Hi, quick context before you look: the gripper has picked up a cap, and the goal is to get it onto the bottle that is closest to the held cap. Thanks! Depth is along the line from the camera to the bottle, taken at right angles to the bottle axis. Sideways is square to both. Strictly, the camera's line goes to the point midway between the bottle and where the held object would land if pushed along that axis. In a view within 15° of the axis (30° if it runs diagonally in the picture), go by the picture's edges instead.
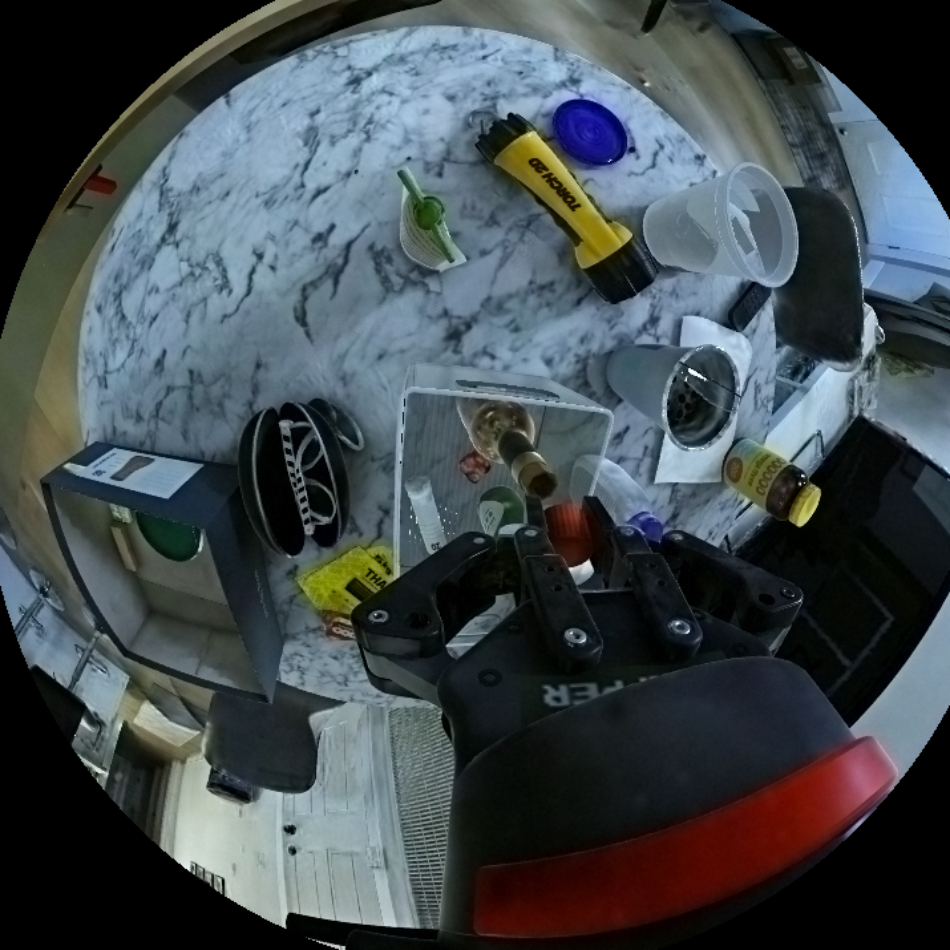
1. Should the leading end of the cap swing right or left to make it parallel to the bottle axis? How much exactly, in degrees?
left, 17 degrees
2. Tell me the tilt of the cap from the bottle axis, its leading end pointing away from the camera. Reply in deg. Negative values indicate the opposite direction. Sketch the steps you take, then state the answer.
Leading end at (561, 520)
20 mm back along its center line: (567, 554)
If it were straight, that would be at (578, 546)
The difference has a component of 1.7 px away from the camera
At about 1.57 px/mm, that's 1.7 / 1.57 = 1.1 mm
Its back end leans asin(1.1 / 20) = 3° that way, so its leading end points toward the camera
=> -3
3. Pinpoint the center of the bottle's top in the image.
(541, 486)
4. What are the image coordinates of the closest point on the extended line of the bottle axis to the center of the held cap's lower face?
(564, 518)
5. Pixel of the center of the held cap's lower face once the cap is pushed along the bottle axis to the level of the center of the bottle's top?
(539, 487)
